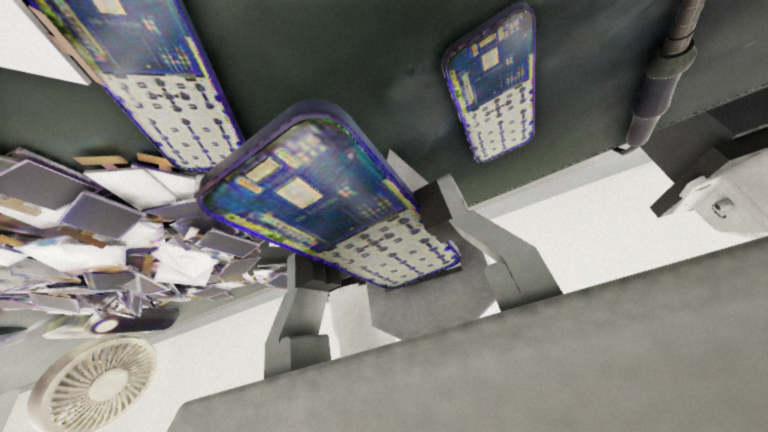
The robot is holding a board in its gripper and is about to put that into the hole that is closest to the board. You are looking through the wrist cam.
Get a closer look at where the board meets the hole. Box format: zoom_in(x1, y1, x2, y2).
zoom_in(200, 0, 530, 330)
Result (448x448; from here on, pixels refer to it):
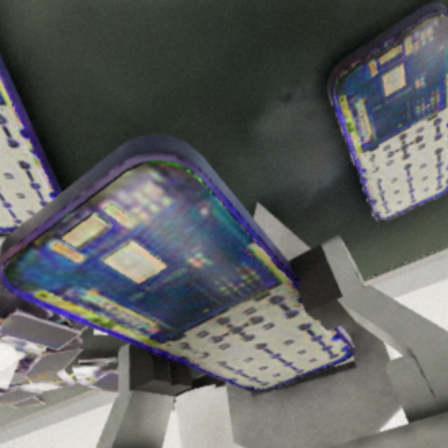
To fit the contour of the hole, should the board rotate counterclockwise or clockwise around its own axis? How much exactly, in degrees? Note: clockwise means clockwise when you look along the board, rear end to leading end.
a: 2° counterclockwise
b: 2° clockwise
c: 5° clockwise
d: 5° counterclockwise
c
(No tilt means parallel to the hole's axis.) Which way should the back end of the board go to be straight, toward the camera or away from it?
Toward the camera, by 4°.
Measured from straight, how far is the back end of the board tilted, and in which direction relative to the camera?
4°, away from the camera
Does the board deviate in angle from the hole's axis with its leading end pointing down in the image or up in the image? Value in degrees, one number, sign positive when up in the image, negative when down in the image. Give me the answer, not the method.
-4
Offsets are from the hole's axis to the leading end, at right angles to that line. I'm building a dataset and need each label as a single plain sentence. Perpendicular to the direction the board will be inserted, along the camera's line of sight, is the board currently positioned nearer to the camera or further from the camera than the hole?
It is positioned nearer to the camera.
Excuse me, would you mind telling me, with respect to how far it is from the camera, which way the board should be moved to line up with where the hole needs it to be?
Farther from the camera
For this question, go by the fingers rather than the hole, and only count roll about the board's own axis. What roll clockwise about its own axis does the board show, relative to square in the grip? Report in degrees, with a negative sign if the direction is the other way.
-1
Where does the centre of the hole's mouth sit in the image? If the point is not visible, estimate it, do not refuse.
x=298, y=372
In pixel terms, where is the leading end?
x=304, y=368
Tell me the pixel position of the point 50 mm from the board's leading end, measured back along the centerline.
x=246, y=328
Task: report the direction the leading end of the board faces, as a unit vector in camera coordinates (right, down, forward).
[0.50, 0.43, 0.75]
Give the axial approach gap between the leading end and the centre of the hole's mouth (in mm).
1.8 mm
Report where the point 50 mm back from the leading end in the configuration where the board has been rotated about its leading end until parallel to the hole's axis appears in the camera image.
x=250, y=343
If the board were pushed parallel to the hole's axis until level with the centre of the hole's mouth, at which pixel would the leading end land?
x=306, y=369
